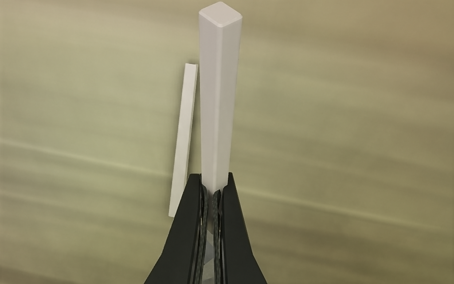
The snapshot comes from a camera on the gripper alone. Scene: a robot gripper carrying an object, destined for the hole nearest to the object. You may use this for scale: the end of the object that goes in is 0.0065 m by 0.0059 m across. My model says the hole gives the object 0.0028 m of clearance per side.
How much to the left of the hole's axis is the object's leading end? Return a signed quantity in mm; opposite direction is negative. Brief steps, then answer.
Leading end at x=213, y=225, hole at x=199, y=251
Gap along the axis ≈ 28.8 mm
Pushed straight in, it lands at x=211, y=265
Its miss has a component of 11.9 px to the right
Scale that way ≈ 2.45 px/mm
Offset = 11.9 / 2.45 = 4.9 mm
Final answer: -4.9
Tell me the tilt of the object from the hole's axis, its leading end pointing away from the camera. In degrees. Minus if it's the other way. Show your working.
Leading end at x=213, y=225
50 mm back along its center line: x=216, y=130
If it were straight, that would be at x=217, y=122
The difference has a component of 7.2 px nearer to the camera
At about 2.55 px/mm, that's 7.2 / 2.55 = 2.8 mm
Its rear end leans asin(2.8 / 50) = 3° that way, so its leading end points further from the camera
Final answer: +3
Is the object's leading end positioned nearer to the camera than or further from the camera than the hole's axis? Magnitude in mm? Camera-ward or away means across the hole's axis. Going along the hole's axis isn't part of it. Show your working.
Leading end at x=213, y=225, hole at x=199, y=251
Gap along the axis ≈ 28.8 mm
Pushed straight in, it lands at x=211, y=265
Its miss has a component of 13.7 px nearer to the camera
Scale that way ≈ 2.21 px/mm
Offset = 13.7 / 2.21 = 6.2 mm
Final answer: nearer, 6.2 mm
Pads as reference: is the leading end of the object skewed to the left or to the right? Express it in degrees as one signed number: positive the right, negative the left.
0
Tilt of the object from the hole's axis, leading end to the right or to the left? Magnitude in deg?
0 deg
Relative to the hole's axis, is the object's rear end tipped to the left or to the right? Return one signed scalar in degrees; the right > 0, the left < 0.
0
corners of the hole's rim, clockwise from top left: x=179, y=249, x=201, y=233, x=219, y=253, x=198, y=269
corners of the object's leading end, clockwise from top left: x=201, y=223, x=213, y=215, x=224, y=226, x=212, y=235
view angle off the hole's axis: 30 deg
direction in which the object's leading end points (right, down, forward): [-0.04, 0.66, 0.75]
